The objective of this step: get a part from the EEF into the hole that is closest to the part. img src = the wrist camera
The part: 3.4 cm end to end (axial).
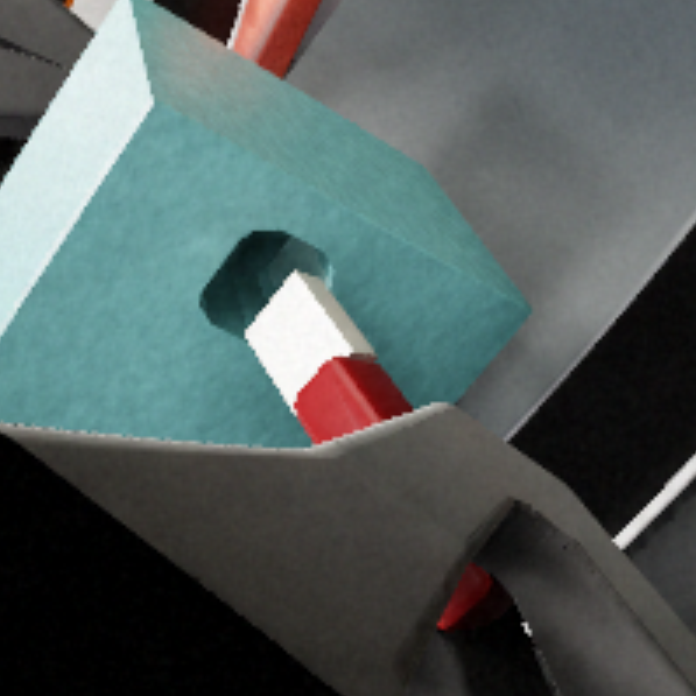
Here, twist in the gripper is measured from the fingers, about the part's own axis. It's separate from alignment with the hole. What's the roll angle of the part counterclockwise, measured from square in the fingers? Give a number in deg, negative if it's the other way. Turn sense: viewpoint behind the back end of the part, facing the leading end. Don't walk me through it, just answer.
0

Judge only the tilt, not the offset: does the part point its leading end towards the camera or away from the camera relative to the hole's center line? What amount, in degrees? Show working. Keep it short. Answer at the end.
If it were straight, the part would be seen about 36° from end-on
It's seen about 53° from end-on
Its back end leans 53 - 36 = 17° away from the camera, so its leading end points towards the camera
Final answer: Towards, 17°

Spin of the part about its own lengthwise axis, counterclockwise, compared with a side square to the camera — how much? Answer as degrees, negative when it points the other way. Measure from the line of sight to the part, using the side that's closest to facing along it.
28

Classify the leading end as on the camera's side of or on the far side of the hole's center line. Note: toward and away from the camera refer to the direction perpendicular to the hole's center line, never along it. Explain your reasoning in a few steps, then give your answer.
Leading end at (281, 305), hole at (267, 289)
Gap along the axis ≈ 4.2 mm
Pushed straight in, it lands at (272, 281)
Its miss has a component of 5.4 px towards the camera
Scale that way ≈ 8.71 px/mm
Offset = 5.4 / 8.71 = 0.6 mm
Final answer: Camera's side

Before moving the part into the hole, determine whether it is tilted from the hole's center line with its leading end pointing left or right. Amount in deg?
Left, 11°

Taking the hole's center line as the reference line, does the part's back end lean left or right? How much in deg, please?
Right, 11°

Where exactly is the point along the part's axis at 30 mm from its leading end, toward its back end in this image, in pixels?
(464, 568)

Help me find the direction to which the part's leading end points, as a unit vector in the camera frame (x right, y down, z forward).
[-0.43, -0.53, 0.73]

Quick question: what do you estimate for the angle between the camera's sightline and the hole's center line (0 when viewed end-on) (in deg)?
35°

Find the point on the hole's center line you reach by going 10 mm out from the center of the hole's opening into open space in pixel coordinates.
(289, 351)

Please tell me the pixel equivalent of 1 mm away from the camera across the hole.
8.7

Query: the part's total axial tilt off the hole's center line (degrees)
20°

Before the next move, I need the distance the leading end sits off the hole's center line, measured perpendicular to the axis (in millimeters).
1.0 mm
